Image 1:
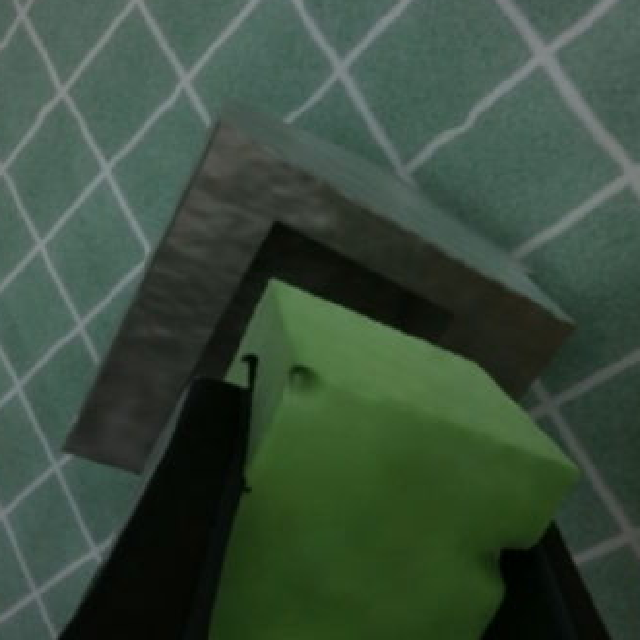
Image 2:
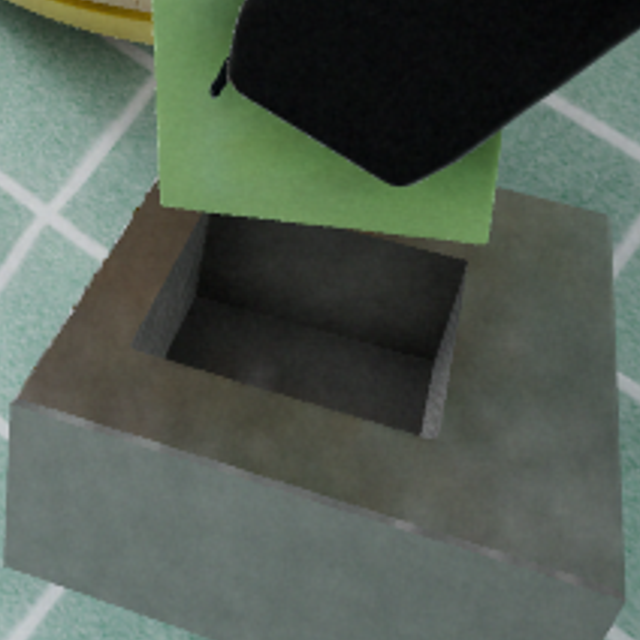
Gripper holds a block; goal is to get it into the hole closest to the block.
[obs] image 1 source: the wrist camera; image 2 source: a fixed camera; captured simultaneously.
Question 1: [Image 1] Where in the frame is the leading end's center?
(330, 424)

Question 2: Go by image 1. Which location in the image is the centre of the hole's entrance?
(319, 355)

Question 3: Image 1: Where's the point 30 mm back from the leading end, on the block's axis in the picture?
(381, 555)

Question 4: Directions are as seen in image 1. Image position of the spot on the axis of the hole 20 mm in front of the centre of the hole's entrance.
(333, 418)

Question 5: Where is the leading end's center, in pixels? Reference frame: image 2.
(338, 150)

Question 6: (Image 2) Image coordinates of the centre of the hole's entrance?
(311, 301)

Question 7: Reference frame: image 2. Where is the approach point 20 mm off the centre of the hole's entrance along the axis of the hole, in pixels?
(342, 172)

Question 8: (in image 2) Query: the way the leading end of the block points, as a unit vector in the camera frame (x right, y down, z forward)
[0.04, 0.84, 0.54]

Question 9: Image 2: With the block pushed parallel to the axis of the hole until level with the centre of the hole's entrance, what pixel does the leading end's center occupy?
(301, 305)

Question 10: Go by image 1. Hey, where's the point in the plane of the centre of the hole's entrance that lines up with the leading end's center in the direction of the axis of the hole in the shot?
(315, 348)

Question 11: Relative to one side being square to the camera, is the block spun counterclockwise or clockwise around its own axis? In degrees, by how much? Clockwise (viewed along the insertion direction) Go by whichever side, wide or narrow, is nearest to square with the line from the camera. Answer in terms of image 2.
Clockwise, 5 degrees

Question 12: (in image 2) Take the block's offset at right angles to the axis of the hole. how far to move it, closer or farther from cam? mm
farther, 1 mm

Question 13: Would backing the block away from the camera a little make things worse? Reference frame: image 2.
No

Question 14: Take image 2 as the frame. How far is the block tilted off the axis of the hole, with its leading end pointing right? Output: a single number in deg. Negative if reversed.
9

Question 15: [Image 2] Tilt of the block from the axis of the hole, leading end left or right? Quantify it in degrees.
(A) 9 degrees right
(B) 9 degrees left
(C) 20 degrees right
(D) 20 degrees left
A

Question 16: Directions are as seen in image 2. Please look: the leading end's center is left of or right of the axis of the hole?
Left

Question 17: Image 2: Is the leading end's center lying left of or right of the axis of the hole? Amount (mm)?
Left, 1 mm

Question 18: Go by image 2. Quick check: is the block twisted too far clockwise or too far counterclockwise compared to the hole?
counterclockwise

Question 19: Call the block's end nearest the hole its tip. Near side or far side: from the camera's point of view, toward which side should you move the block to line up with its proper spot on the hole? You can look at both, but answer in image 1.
Far side

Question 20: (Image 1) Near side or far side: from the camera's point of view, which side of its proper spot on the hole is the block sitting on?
Near side
